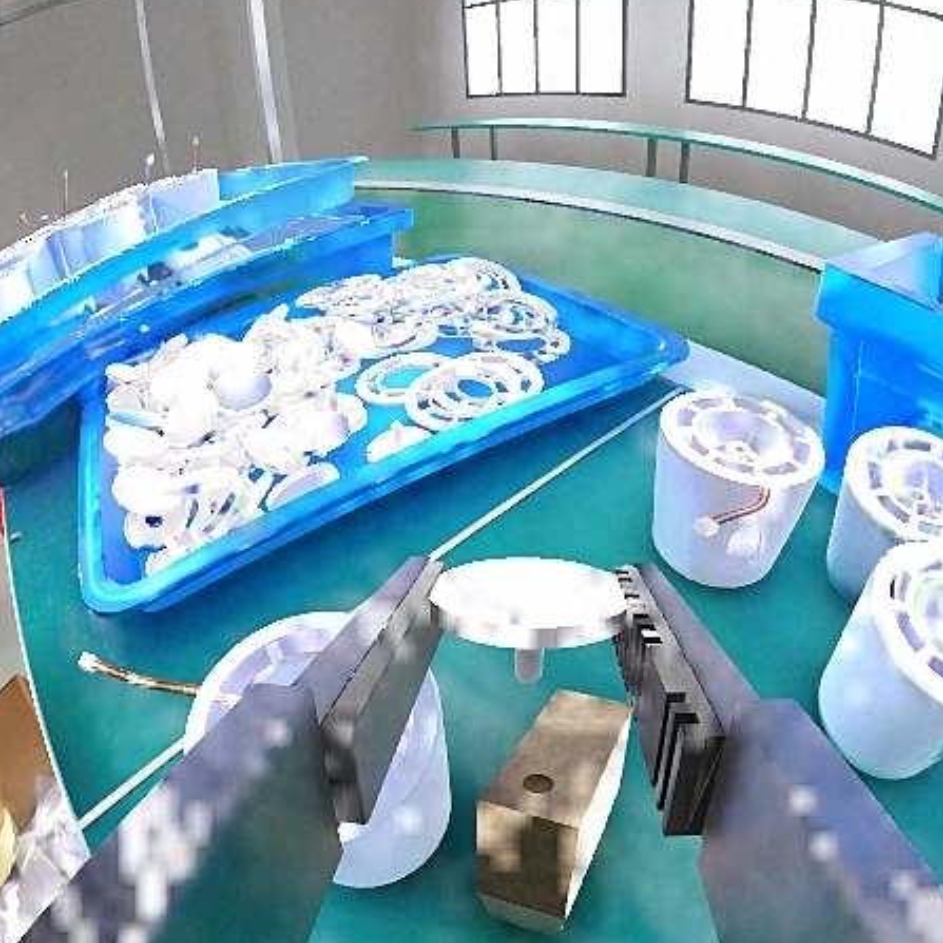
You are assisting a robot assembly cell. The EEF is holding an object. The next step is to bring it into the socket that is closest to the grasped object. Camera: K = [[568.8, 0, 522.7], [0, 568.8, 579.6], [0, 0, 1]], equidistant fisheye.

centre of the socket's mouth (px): (538,783)
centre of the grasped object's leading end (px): (528,679)
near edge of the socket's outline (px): (537,793)
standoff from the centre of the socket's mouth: 22.3 mm
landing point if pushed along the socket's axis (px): (521,783)
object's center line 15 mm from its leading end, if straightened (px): (533,594)
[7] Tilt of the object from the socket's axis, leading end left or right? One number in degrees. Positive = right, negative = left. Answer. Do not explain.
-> 1.7
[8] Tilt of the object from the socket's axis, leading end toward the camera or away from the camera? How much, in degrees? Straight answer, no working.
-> toward, 0.5 deg
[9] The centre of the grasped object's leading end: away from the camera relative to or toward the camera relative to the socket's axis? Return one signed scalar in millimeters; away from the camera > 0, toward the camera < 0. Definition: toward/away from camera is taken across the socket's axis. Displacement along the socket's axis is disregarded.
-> -0.4
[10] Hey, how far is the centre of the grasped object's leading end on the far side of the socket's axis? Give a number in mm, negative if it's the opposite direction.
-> -0.4
